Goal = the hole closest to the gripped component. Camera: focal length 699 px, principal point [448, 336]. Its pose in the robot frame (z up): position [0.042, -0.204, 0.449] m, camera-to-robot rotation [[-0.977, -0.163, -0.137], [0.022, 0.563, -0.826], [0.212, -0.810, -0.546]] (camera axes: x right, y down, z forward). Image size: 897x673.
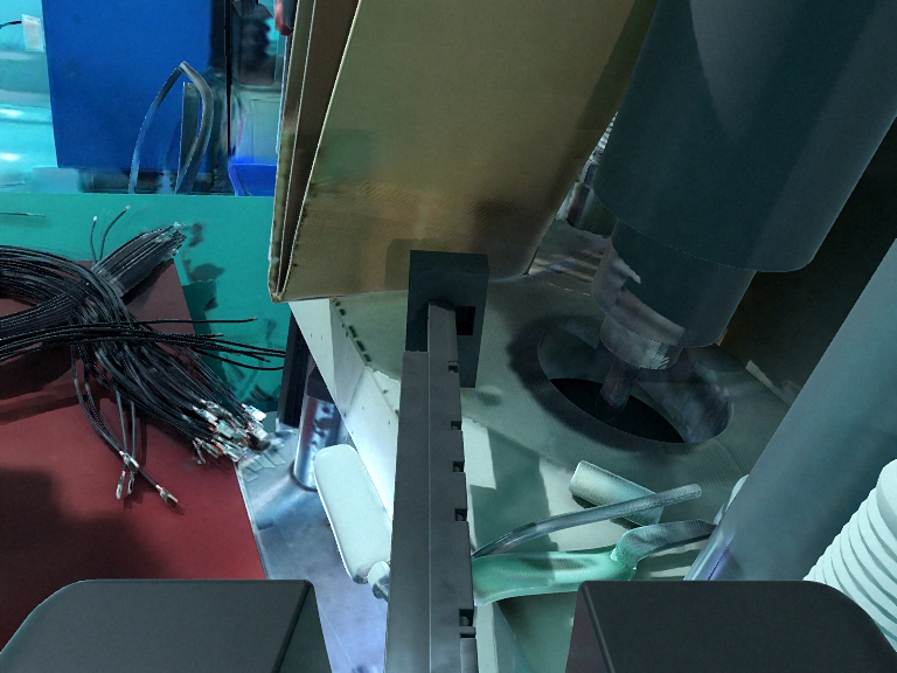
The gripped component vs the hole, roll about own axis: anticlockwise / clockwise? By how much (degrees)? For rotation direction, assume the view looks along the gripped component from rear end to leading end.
1 degree anticlockwise

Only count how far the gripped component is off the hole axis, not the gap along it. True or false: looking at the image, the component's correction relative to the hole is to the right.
True

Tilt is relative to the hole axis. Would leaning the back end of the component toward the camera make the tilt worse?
Yes

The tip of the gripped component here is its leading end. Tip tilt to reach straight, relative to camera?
3° toward the camera.

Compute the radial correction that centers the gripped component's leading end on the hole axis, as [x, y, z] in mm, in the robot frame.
[-9.6, 0.0, -4.7]

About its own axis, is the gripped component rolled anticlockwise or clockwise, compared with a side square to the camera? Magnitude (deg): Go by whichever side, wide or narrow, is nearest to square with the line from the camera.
4 degrees clockwise

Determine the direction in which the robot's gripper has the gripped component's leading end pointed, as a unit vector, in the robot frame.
[-0.01, -1.00, -0.05]

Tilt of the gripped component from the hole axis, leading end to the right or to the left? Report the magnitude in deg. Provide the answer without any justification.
0 degrees

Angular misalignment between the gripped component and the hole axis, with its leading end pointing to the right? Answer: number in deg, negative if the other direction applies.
0

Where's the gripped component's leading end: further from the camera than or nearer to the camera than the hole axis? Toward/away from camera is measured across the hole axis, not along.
nearer

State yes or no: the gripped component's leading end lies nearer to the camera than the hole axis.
yes

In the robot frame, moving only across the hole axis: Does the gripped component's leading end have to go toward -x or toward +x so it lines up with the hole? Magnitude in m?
0.010 m -x

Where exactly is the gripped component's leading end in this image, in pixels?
[440, 314]

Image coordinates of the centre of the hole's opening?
[458, 320]

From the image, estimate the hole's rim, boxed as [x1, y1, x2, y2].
[441, 305, 475, 335]

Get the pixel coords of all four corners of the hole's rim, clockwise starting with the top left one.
[444, 305], [475, 306], [472, 335], [441, 334]

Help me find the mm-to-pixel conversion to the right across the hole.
2.1

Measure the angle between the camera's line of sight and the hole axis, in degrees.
33

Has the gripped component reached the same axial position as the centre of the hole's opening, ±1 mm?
no

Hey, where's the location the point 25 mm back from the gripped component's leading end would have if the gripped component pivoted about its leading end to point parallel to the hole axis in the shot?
[441, 345]

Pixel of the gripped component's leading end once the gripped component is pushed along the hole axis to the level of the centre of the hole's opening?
[440, 308]
